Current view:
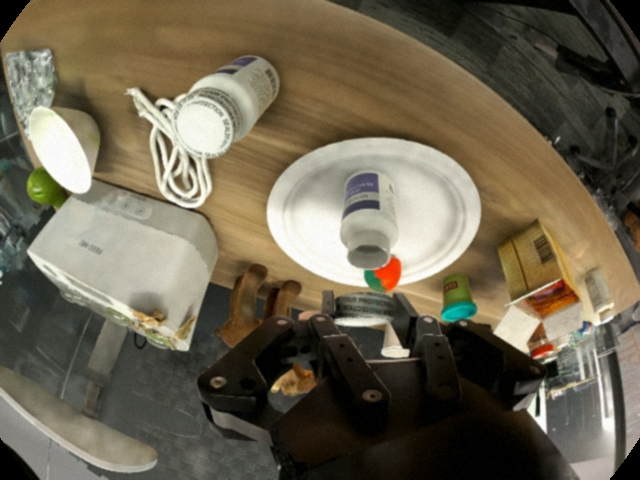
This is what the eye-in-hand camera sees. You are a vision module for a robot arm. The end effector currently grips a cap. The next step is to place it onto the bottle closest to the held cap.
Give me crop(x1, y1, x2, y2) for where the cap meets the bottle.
crop(300, 210, 420, 330)
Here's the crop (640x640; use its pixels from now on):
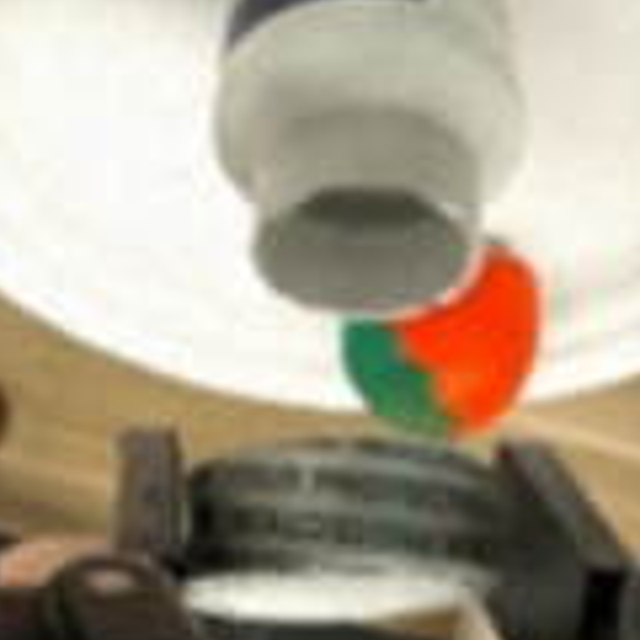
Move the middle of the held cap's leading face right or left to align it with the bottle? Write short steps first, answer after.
Leading end at (335, 476), bottle at (366, 257)
Gap along the axis ≈ 33.8 mm
Pushed straight on, it lands at (346, 254)
Its miss has a component of 20.6 px left
Scale that way ≈ 7.29 px/mm
Offset = 20.6 / 7.29 = 2.8 mm
=> Right
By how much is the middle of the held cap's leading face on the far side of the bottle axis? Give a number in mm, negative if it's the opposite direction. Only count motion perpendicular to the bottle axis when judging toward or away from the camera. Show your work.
Leading end at (335, 476), bottle at (366, 257)
Gap along the axis ≈ 33.8 mm
Pushed straight on, it lands at (346, 254)
Its miss has a component of 1.9 px towards the camera
Scale that way ≈ 4.28 px/mm
Offset = 1.9 / 4.28 = 0.4 mm
=> -0.4
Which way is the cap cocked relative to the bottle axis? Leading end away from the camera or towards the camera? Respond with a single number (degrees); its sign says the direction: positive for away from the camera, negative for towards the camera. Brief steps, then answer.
If it were straight, the cap would be seen about 63° from end-on
It's seen about 76° from end-on
Its tail end leans 76 - 63 = 13° away from the camera, so its leading end points towards the camera
=> -13
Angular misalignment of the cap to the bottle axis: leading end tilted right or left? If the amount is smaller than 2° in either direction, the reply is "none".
Left
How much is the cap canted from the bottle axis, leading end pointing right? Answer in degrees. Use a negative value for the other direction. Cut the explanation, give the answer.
-4
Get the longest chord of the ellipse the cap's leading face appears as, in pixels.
315 px
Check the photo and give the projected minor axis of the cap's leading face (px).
79 px
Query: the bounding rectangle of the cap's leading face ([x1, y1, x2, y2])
[178, 432, 492, 512]
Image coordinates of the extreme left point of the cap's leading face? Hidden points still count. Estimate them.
(178, 480)
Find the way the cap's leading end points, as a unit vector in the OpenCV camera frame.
[0.03, -0.89, 0.46]
